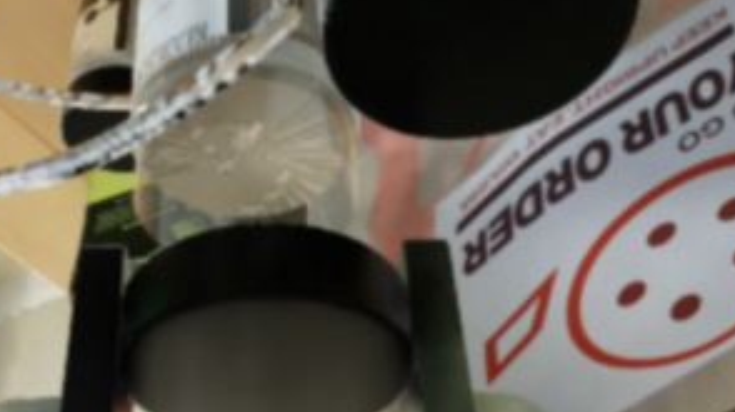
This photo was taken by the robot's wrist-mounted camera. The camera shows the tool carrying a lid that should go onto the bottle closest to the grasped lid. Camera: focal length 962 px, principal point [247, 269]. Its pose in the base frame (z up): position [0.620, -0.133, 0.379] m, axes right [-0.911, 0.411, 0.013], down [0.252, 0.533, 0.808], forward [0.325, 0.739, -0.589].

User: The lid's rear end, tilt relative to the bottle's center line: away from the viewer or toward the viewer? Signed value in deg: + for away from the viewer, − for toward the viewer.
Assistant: -0.5
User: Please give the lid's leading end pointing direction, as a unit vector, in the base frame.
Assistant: [0.00, 0.01, -1.00]
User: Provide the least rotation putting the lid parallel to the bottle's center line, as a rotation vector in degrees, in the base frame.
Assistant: [-1, 0, 0]
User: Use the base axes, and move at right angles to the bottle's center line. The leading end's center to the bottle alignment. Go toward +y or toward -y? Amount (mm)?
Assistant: +y, 1.6 mm
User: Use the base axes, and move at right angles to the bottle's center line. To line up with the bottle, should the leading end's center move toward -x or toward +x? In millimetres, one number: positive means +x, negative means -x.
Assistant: 3.6
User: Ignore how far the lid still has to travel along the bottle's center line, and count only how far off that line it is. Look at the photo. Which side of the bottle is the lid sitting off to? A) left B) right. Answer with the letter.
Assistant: B
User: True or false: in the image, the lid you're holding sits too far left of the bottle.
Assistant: False
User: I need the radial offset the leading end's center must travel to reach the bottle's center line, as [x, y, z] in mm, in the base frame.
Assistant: [3.6, 1.6, 0.0]
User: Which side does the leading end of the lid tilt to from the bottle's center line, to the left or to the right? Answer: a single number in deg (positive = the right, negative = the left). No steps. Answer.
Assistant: 0.2
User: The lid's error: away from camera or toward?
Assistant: Toward the camera.
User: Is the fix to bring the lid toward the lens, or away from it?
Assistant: Away from the lens, 2.9 mm.
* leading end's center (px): [264, 311]
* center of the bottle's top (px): [245, 154]
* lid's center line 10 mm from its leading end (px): [266, 365]
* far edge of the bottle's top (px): [247, 218]
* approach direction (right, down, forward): [-0.01, -0.81, 0.59]
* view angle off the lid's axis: 55.9 deg
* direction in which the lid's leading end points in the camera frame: [-0.01, -0.80, 0.60]
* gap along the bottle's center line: 36.7 mm
